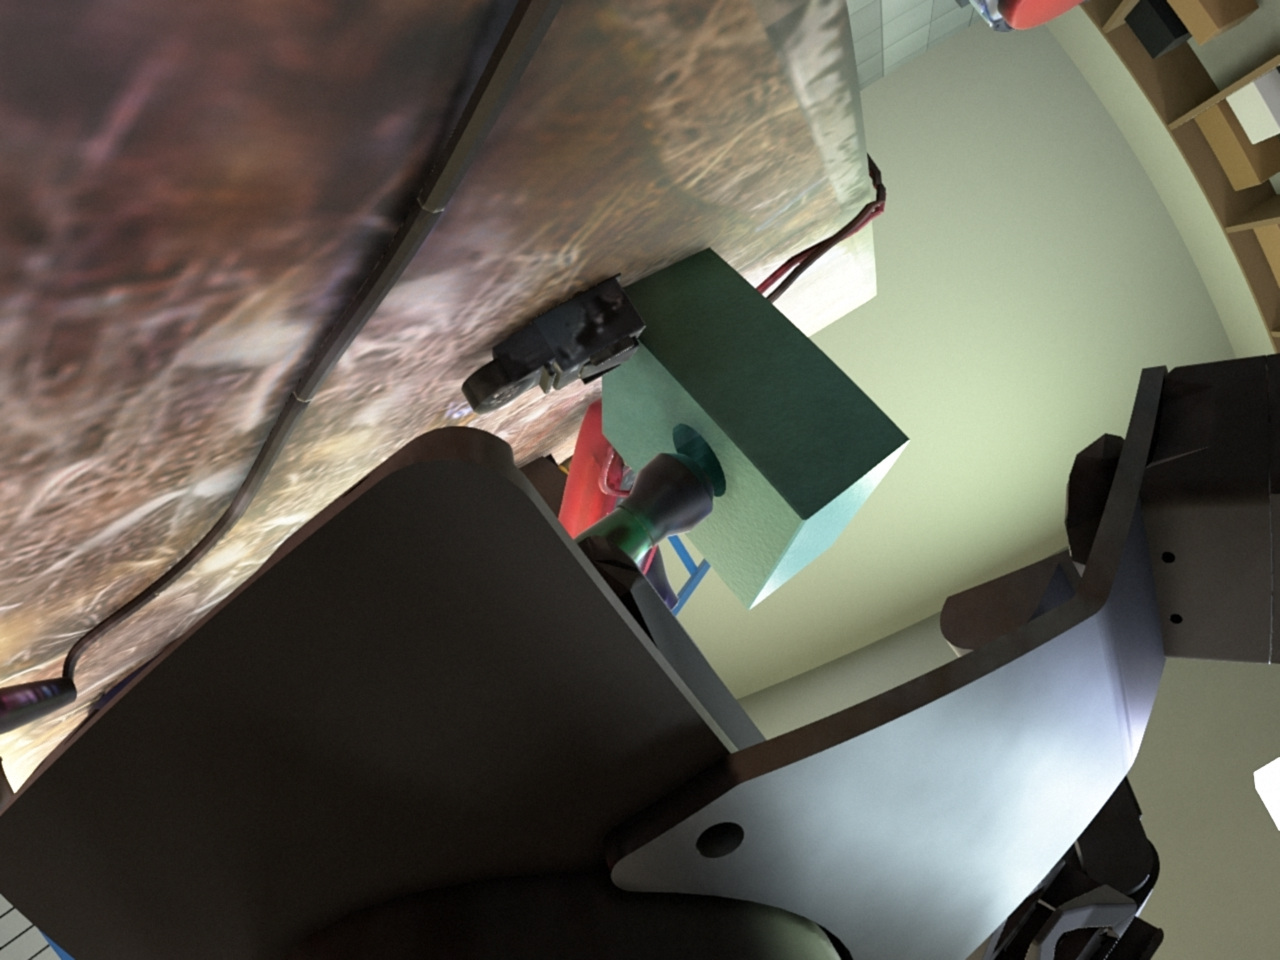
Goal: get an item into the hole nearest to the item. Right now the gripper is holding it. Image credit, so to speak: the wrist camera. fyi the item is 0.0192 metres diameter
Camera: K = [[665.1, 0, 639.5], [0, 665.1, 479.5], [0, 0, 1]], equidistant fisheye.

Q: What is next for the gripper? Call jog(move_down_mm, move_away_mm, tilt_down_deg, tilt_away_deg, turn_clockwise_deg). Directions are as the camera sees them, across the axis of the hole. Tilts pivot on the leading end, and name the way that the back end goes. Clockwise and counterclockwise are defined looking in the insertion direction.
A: jog(-2.5, 0.3, -7, 0, 0)
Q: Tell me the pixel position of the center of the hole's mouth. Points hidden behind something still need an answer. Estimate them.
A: (698, 460)
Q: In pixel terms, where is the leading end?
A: (694, 475)
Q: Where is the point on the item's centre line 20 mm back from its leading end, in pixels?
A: (633, 527)
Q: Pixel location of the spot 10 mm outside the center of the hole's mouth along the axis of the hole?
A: (666, 481)
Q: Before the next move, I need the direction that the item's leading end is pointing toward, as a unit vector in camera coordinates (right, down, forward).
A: [0.73, -0.61, 0.31]
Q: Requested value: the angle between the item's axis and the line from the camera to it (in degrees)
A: 68 degrees
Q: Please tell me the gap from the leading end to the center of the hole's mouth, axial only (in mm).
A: 3 mm
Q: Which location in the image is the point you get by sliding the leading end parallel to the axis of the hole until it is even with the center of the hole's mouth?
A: (704, 468)
